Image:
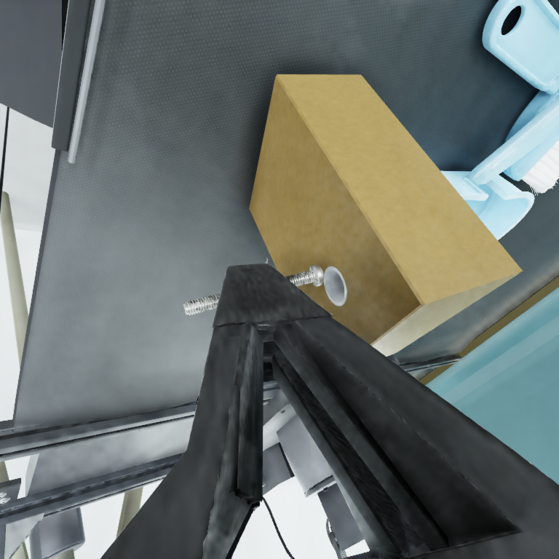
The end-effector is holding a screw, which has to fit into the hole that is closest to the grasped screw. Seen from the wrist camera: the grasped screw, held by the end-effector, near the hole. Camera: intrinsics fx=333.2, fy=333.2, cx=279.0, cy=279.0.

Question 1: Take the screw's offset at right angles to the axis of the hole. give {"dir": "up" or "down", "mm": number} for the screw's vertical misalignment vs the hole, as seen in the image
{"dir": "up", "mm": 5.1}
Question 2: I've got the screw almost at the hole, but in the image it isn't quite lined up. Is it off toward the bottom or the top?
top
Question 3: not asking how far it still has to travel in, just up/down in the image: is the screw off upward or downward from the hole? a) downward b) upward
b
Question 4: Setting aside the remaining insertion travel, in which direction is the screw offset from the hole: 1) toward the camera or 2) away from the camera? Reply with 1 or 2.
1
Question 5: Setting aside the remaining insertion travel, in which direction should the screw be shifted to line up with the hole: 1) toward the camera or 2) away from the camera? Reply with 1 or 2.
2
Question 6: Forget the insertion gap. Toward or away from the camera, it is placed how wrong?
Too much toward the camera
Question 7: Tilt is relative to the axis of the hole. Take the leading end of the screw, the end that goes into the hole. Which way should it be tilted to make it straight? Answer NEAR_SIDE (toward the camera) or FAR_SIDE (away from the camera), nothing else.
FAR_SIDE
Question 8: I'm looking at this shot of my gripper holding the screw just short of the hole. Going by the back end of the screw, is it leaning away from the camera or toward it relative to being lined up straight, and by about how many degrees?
Away from the camera, 4°
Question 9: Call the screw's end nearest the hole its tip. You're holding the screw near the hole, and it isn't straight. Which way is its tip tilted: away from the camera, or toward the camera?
toward
